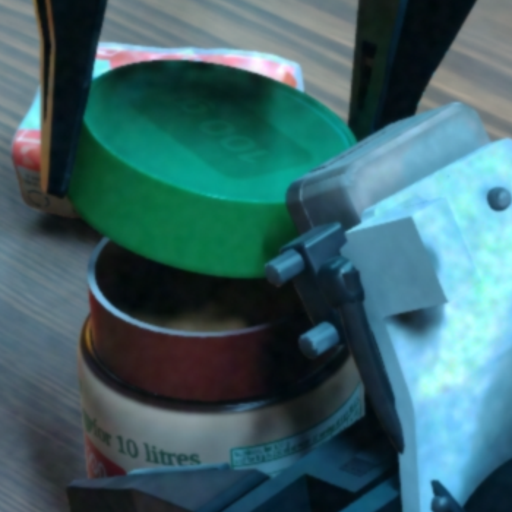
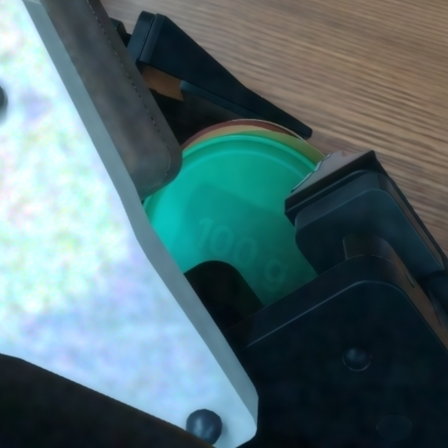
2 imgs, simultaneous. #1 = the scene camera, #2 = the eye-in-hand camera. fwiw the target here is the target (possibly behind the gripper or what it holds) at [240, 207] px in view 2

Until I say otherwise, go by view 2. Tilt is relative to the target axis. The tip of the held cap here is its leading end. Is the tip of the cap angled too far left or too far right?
Too far right
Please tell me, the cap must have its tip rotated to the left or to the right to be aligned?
To the left.
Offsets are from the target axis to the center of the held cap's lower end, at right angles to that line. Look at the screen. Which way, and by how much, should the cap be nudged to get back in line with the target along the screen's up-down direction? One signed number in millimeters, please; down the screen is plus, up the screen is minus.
-9.4 mm
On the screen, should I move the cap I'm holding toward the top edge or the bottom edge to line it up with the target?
top
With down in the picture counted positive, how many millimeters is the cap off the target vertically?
9.4 mm
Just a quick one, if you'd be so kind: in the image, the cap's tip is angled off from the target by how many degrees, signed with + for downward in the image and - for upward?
-9°
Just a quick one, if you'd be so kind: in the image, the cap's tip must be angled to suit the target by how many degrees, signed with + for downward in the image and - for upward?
+9°
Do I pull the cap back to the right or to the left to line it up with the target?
left
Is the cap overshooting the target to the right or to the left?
right
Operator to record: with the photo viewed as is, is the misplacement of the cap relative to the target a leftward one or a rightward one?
Rightward
